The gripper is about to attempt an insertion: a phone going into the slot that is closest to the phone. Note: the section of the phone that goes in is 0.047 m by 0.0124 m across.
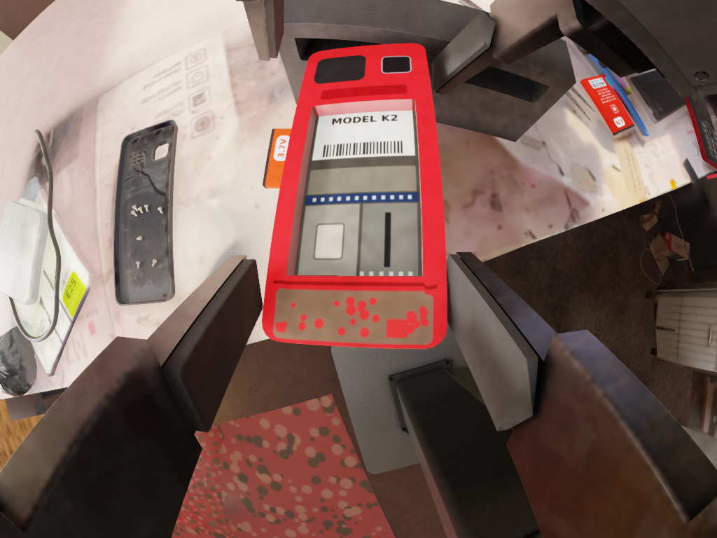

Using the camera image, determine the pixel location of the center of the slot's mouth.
[350, 52]
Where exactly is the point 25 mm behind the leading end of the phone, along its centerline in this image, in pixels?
[365, 94]
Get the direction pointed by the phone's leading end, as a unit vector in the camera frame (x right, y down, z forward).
[0.05, -0.96, 0.27]
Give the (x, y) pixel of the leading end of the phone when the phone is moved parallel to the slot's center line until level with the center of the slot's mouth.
[371, 40]
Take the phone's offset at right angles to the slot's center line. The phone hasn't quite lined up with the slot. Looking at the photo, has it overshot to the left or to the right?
It has overshot to the right.
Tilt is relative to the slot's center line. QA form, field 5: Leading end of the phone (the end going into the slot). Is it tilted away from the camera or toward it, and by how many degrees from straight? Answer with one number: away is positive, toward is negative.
12.5°
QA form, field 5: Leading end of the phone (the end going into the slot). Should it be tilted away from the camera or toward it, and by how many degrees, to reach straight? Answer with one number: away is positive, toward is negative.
-12.5°
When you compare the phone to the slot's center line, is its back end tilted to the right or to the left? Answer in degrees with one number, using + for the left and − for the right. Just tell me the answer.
-3.9
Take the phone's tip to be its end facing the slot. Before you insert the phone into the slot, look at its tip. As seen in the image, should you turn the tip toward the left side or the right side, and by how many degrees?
The right side, 3.9 degrees
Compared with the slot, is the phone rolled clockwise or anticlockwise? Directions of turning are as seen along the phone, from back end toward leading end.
Anticlockwise
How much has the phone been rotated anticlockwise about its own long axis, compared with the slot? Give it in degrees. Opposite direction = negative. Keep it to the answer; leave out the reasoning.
+10.1
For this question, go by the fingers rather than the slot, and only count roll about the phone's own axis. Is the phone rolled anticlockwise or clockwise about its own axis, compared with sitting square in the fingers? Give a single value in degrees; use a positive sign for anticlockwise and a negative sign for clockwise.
+9.8
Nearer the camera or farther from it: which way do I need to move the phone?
Farther from it.
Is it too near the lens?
Yes
